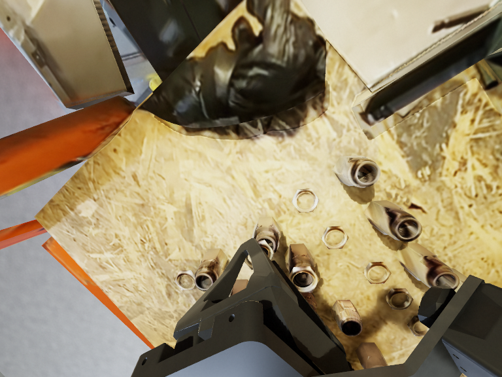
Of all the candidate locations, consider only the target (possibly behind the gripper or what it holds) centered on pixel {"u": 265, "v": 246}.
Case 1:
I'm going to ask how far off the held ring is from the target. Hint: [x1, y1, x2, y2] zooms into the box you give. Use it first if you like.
[210, 200, 310, 300]
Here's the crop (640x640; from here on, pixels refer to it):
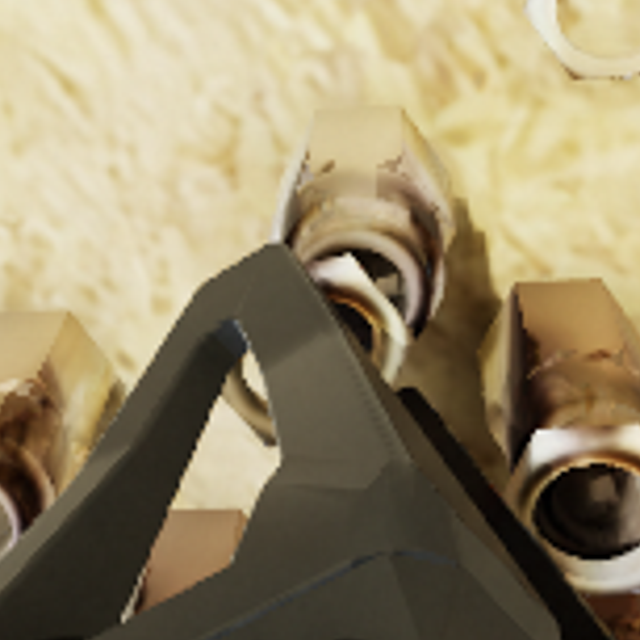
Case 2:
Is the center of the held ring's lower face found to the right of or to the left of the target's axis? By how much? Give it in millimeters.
Left, 6.8 mm
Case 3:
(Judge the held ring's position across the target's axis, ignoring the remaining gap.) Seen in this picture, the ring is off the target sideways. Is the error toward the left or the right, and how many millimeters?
Toward the left, 6.8 mm
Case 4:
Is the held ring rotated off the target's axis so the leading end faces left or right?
Left
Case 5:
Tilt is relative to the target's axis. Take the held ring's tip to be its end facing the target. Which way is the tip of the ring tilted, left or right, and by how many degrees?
Left, 16 degrees
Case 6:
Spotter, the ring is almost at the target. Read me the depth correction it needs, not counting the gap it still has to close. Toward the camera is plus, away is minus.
+3.2 mm
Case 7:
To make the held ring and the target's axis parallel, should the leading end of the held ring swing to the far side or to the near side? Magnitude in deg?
Far side, 2°
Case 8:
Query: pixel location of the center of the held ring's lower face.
[306, 345]
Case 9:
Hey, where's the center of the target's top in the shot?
[359, 296]
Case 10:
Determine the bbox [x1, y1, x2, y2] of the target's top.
[287, 227, 433, 362]
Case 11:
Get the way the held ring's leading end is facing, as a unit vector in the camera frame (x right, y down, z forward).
[-0.19, -0.25, 0.95]
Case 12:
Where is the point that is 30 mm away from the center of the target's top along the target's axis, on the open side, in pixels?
[354, 418]
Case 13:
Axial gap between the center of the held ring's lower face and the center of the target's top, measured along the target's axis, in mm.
9.2 mm
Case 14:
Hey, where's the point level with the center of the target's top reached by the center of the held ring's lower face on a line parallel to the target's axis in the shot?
[310, 311]
